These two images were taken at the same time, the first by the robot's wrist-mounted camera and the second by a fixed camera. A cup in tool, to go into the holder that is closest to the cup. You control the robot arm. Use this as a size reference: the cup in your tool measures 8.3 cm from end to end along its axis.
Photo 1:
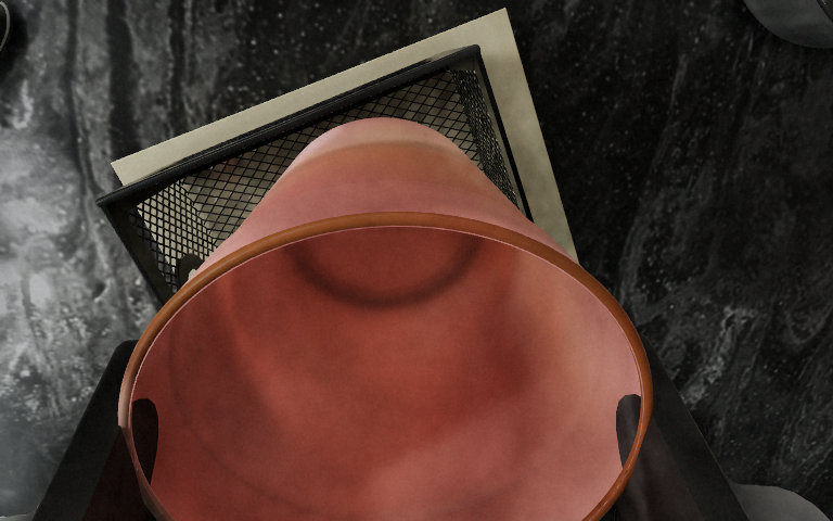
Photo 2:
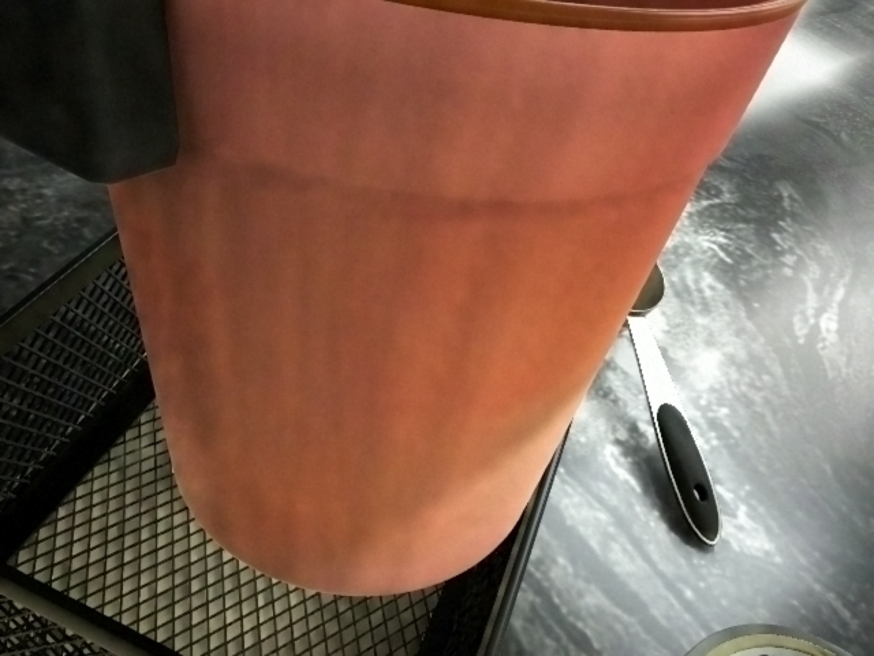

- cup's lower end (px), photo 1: x=383, y=218
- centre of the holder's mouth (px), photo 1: x=356, y=281
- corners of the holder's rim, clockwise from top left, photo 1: x=103, y=204, x=475, y=52, x=568, y=345, x=261, y=462
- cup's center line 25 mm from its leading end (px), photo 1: x=385, y=261
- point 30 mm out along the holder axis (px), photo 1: x=354, y=326
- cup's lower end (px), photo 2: x=356, y=449
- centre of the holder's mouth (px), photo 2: x=306, y=369
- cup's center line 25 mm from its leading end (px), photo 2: x=373, y=330
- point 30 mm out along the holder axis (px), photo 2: x=335, y=245
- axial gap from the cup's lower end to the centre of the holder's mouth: 5.1 mm
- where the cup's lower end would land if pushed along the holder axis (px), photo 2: x=350, y=467
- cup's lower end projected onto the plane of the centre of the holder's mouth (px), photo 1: x=382, y=213

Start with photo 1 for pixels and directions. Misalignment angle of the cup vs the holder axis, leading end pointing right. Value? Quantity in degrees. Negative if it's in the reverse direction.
+1.1

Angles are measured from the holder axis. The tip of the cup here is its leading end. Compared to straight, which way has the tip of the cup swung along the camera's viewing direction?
Toward the camera

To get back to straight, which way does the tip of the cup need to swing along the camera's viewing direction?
Away from the camera

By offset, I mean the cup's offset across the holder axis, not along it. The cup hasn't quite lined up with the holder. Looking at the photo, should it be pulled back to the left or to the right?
It should be pulled back to the left.

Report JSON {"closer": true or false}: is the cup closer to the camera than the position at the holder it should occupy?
{"closer": true}

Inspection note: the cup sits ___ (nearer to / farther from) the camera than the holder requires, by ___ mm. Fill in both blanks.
Nearer to, 20.3 mm
